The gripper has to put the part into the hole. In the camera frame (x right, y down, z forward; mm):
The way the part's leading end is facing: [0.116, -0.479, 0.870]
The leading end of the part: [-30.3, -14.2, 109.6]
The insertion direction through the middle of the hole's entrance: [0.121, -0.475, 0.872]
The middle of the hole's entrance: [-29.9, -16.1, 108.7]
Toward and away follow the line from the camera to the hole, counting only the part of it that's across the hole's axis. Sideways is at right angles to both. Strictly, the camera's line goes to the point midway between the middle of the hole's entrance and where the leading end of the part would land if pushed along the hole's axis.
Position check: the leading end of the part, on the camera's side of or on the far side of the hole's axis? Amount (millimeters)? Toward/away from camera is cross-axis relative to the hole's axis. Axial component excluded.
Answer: far side, 1.7 mm
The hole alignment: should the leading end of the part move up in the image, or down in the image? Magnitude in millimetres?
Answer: up, 1.2 mm
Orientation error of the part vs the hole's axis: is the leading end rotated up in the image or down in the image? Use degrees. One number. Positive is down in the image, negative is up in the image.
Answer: 0
